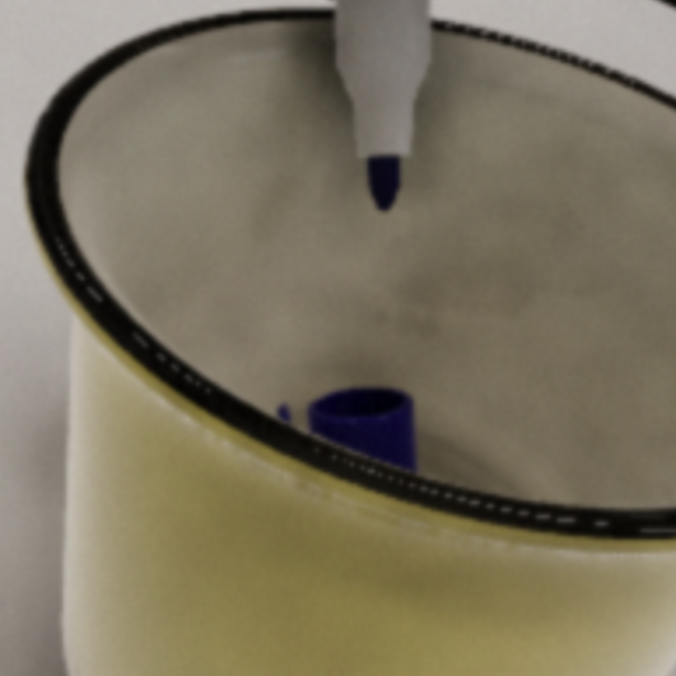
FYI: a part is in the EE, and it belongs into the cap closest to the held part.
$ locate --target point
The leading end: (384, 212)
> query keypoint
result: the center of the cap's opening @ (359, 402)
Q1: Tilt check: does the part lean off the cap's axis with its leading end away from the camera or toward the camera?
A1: toward
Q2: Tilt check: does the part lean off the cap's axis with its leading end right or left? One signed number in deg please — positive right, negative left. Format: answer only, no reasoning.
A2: -4
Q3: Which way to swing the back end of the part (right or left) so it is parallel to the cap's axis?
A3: left
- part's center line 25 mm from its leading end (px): (382, 20)
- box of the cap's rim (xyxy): [314, 388, 405, 417]
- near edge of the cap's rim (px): (360, 417)
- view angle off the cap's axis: 72 degrees
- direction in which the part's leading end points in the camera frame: [0.02, 0.98, 0.18]
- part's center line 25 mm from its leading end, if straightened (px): (370, 18)
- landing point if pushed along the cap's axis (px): (398, 398)
